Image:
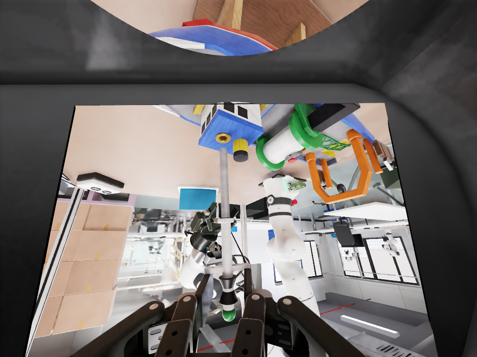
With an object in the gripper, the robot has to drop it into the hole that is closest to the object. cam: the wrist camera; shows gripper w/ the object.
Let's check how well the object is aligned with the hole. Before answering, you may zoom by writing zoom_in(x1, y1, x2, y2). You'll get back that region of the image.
zoom_in(180, 90, 280, 190)
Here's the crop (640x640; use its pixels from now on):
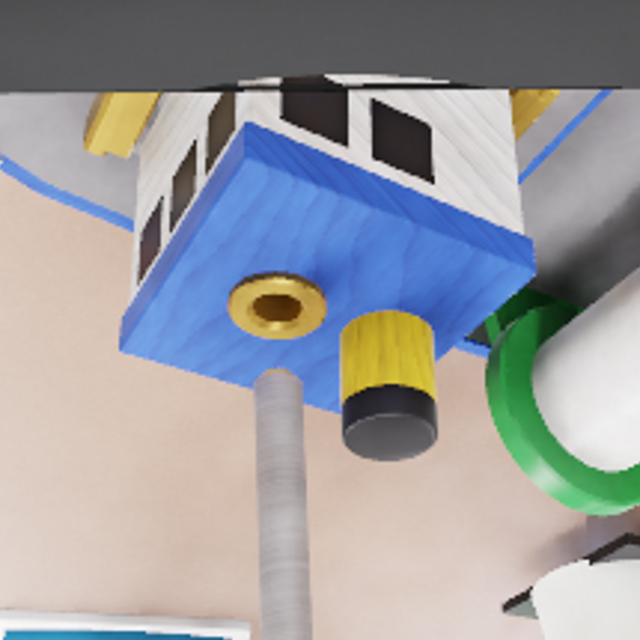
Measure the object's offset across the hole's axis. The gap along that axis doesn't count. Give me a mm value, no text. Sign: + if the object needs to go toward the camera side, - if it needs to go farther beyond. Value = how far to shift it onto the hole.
-1.5
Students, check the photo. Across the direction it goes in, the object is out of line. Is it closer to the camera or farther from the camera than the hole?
Closer
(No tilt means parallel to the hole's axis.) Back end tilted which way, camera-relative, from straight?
Away from the camera.
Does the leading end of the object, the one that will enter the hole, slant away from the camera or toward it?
toward
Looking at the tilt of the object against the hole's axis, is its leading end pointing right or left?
Left
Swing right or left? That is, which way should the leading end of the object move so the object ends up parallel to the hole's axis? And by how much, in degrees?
2 degrees right
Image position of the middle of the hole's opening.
(277, 312)
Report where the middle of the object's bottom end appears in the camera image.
(277, 373)
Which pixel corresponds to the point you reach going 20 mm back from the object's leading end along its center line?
(281, 488)
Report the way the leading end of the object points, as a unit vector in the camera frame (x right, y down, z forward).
[-0.06, -0.96, 0.26]
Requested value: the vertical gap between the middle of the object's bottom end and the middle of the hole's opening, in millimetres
13.3
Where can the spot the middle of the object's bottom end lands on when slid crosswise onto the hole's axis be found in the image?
(276, 378)
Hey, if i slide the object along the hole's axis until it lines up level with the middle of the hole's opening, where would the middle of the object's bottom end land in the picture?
(278, 307)
